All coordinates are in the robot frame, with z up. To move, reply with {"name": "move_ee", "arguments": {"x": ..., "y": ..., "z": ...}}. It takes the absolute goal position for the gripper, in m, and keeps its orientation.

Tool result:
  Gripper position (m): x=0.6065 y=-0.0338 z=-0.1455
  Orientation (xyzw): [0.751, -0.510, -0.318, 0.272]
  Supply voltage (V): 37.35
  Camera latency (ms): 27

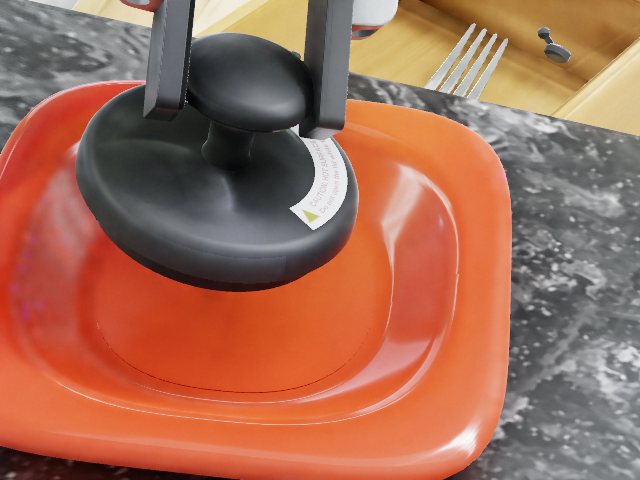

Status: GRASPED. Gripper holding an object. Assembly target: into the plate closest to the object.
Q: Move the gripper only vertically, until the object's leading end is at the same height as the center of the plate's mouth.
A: {"name": "move_ee", "arguments": {"x": 0.6065, "y": -0.0338, "z": -0.1631}}
